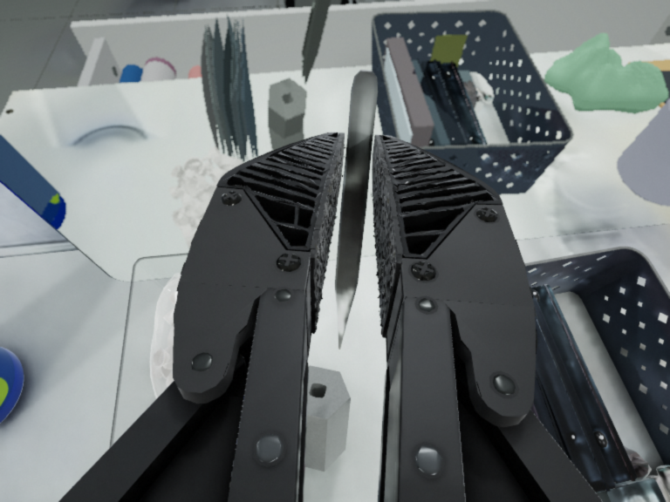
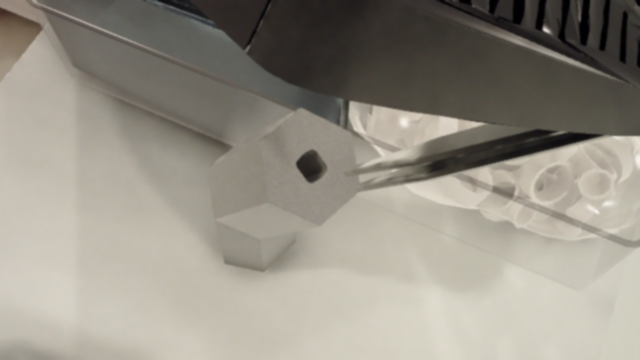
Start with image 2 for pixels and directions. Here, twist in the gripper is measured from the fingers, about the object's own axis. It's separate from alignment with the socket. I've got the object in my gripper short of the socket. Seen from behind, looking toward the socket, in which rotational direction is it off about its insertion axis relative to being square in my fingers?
Clockwise

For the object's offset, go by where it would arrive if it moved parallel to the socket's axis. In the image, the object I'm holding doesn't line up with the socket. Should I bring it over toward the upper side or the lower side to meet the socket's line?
upper

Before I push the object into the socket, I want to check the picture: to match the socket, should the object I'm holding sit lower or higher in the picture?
higher

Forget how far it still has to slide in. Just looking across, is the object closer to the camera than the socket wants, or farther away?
closer

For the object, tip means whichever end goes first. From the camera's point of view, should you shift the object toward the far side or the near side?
The far side
